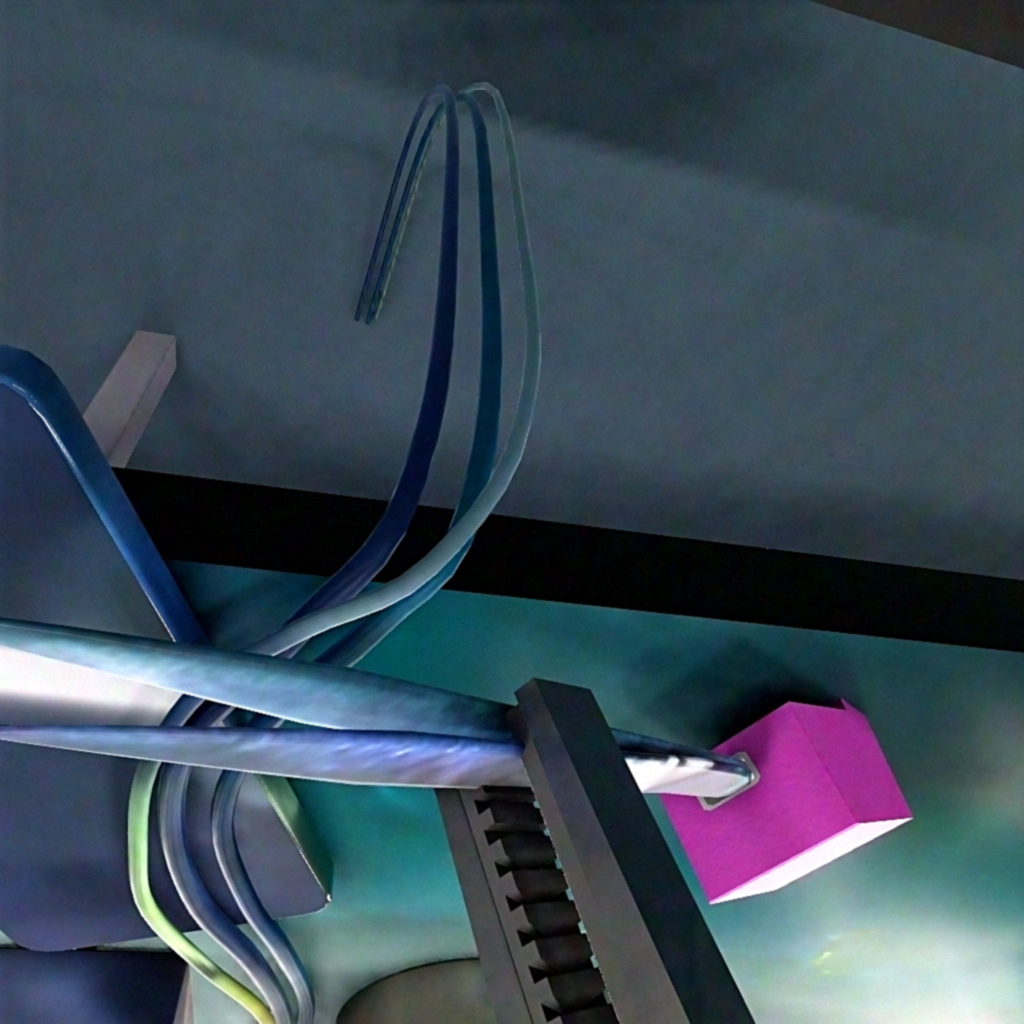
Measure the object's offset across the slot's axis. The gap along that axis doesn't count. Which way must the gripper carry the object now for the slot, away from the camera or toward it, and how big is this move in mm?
Away from the camera, 4 mm.
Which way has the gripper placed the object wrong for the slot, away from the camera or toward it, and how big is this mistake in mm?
Toward the camera, 4 mm.
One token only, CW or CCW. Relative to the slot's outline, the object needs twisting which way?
CW
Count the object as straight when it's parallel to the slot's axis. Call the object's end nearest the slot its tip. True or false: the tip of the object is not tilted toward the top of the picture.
True
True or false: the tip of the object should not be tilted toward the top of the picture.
False
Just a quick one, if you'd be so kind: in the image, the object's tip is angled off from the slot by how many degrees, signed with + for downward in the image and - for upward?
+4°
